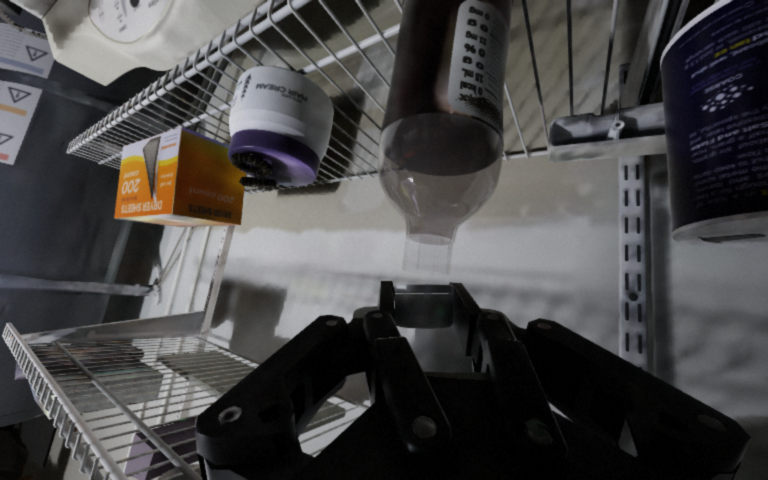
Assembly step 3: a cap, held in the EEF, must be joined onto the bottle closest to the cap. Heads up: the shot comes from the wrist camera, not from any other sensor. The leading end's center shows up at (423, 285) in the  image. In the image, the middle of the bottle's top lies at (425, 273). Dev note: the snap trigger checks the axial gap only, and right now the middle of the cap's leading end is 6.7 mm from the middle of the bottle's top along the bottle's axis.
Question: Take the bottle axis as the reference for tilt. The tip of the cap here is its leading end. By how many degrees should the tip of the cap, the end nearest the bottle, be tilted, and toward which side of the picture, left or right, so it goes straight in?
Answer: 8° to the right
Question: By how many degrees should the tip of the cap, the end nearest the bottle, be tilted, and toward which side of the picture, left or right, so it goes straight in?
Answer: 8° to the right
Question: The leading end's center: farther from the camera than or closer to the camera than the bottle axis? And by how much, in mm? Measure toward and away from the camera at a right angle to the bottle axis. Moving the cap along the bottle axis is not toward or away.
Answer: Unclear from this view: probably between 17.0 mm closer and 8.0 mm farther. A closer look or another angle would help.
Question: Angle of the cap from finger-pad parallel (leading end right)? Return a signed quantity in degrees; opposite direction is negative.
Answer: -1
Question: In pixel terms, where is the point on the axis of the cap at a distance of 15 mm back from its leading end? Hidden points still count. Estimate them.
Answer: (424, 314)
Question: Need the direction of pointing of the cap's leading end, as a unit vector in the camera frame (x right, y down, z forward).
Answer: [0.01, -0.98, 0.19]
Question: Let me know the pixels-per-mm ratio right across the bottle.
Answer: 1.9
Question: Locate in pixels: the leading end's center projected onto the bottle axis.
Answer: (423, 285)
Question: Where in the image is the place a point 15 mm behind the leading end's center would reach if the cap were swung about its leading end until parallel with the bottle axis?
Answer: (420, 314)
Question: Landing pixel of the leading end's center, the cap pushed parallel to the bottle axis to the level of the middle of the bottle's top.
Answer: (425, 272)
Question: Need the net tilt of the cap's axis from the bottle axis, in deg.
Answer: 8
